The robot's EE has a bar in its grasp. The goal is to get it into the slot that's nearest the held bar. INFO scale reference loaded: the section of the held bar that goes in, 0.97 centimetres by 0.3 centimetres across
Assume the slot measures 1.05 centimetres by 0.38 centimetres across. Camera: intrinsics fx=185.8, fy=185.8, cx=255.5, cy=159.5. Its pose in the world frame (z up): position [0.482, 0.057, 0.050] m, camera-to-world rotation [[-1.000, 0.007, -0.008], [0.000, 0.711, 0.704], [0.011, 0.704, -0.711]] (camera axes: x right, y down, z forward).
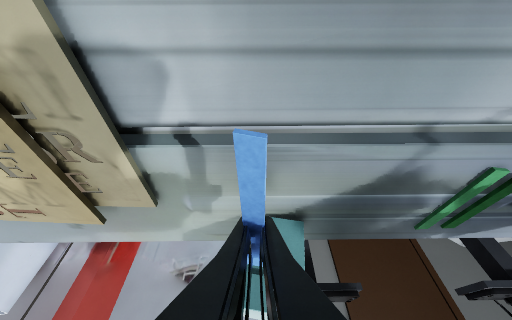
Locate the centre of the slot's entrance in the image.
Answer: [256, 271]

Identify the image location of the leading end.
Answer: [255, 263]

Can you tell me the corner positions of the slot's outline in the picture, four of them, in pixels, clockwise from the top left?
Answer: [249, 266], [264, 269], [263, 275], [248, 273]

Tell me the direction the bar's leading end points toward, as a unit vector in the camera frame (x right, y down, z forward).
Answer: [0.01, 0.79, 0.61]

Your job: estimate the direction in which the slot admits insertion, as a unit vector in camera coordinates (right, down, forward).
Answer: [0.00, 0.71, 0.70]

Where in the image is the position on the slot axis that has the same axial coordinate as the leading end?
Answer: [256, 257]

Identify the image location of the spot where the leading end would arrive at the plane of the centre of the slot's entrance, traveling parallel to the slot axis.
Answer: [255, 275]

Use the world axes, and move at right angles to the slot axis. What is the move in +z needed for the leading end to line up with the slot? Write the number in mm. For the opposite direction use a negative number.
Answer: -2.8

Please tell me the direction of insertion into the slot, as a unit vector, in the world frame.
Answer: [0.00, 1.00, 0.00]

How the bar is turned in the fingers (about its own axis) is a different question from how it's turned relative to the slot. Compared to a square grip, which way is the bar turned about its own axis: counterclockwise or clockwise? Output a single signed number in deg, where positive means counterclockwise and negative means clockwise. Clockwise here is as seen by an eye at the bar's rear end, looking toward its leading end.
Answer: -9

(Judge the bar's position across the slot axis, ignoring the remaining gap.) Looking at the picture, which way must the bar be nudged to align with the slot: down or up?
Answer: Up

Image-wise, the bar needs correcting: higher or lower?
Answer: Higher

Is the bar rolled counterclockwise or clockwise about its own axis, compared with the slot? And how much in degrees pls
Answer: 0°

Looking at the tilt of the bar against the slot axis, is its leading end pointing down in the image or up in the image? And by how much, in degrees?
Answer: Down, 7°

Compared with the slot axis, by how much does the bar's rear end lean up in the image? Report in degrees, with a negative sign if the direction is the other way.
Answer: 7

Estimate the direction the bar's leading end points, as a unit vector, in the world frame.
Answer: [-0.01, 0.99, 0.12]

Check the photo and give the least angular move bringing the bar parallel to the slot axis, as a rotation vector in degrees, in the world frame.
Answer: [-7, 0, -1]
